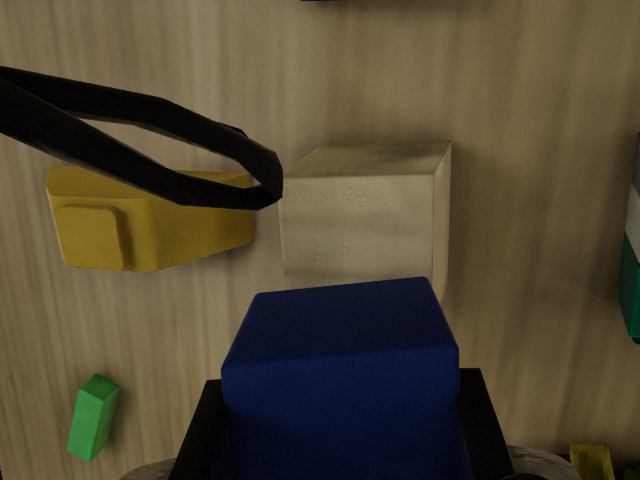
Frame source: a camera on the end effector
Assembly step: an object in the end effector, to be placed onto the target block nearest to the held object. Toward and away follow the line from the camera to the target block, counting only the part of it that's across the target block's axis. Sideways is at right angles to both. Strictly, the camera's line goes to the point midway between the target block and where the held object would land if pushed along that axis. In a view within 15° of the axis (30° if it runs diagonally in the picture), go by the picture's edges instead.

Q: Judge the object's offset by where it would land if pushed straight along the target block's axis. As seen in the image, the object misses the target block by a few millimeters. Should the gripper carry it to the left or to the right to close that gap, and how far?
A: To the left, 11.9 mm

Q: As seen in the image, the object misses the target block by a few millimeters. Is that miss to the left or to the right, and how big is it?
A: To the right, 11.9 mm

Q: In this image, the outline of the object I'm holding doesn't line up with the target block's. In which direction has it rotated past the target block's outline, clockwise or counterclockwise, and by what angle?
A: Counterclockwise, 3°.

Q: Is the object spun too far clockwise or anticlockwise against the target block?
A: anticlockwise

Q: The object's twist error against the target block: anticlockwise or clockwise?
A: The twist error is anticlockwise.

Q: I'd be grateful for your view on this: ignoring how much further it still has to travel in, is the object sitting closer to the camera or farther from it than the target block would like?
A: farther

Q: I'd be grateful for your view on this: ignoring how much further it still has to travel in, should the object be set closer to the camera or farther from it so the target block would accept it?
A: closer

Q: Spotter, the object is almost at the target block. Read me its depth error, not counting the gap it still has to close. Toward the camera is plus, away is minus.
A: -13.0 mm

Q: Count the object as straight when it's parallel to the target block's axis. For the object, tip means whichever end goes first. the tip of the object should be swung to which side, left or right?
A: right

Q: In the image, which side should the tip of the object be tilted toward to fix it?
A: Right

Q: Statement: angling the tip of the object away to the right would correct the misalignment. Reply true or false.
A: true

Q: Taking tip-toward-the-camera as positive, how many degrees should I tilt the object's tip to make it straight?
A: 13 degrees

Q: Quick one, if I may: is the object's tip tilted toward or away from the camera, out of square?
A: Away

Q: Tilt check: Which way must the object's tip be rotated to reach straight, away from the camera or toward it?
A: The tip must be rotated 13° toward the camera.
